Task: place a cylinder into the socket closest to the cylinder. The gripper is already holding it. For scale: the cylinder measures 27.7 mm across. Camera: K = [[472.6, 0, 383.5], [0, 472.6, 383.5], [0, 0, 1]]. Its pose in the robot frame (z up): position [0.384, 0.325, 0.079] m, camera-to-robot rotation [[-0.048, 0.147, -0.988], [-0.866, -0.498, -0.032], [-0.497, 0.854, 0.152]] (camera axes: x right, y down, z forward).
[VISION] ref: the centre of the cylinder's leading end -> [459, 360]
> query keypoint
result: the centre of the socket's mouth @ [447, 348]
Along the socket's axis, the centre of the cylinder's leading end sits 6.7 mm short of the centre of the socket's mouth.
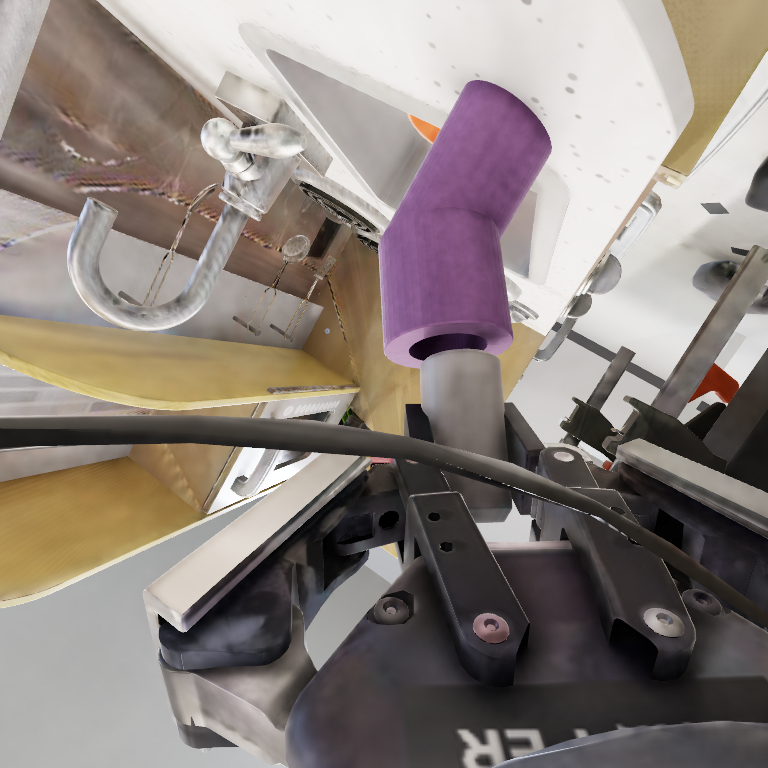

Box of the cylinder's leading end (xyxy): [420, 346, 498, 371]
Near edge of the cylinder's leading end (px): [458, 347]
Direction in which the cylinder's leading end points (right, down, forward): [-0.01, -0.96, 0.26]
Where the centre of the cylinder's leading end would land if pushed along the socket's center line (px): [457, 342]

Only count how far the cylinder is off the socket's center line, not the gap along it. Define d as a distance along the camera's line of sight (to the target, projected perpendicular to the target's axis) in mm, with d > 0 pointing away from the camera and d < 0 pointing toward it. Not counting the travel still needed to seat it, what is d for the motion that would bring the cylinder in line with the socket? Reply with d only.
5.6

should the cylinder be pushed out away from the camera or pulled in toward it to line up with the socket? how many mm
pushed out away from the camera, 5.6 mm

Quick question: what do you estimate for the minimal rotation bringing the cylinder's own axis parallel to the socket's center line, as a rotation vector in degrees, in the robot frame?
[2, 2, 0]

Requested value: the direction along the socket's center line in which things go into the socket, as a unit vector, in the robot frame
[-0.42, 0.51, -0.75]

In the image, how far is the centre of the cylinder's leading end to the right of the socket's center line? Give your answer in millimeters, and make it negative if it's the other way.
3.7

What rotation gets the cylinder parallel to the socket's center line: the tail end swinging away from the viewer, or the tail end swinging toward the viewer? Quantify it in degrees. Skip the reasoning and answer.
Toward, 1°
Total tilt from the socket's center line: 3°
